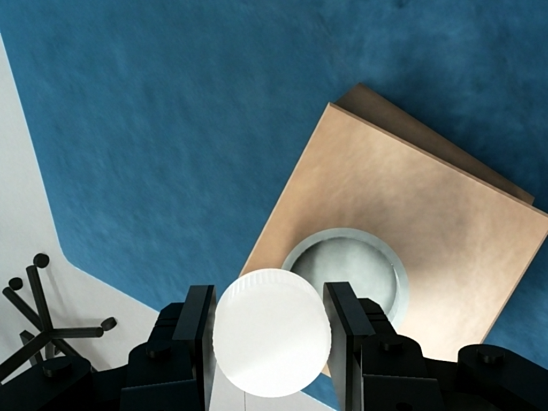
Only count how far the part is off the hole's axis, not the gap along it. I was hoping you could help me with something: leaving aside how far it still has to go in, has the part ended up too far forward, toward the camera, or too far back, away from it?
back

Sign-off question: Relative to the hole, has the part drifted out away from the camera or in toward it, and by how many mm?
Out away from the camera, 4.6 mm

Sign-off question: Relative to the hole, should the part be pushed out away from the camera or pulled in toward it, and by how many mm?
In toward the camera, 4.6 mm

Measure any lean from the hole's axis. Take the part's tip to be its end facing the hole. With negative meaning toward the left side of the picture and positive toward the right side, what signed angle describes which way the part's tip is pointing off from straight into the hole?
-8°

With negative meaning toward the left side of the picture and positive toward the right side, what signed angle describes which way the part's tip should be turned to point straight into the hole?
+8°

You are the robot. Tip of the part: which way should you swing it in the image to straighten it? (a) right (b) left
a

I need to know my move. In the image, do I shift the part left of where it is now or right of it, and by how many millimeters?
Right of it, 20.7 mm
